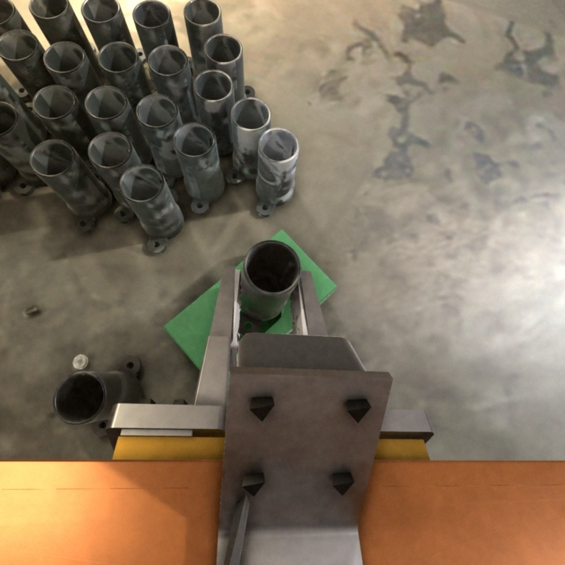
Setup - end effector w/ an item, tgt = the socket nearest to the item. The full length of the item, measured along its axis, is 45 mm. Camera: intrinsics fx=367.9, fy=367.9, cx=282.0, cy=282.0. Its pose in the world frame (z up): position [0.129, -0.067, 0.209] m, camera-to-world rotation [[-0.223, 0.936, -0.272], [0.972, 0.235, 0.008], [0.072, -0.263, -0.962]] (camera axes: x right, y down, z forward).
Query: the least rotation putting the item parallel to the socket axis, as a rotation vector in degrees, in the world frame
[4, 2, 0]
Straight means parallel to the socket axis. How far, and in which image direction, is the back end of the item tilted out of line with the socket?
4° to the right
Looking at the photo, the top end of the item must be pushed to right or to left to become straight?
left
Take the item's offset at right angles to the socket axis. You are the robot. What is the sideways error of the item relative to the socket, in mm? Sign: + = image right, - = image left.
+1.6 mm
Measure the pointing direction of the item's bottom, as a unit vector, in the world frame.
[0.03, -0.07, -1.00]
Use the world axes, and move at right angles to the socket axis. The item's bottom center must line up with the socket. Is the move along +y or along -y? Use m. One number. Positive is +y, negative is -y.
-0.0015
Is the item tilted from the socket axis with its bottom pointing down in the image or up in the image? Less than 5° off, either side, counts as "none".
none
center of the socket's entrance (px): (257,300)
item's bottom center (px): (261,296)
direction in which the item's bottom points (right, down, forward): [-0.15, 0.27, 0.95]
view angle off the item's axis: 15°
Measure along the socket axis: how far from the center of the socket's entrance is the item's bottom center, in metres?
Hard to tell from nearly end-on: roughly 0.0040 to 0.0230 m. A look from the side would settle it.
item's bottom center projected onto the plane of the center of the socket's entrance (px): (260,300)
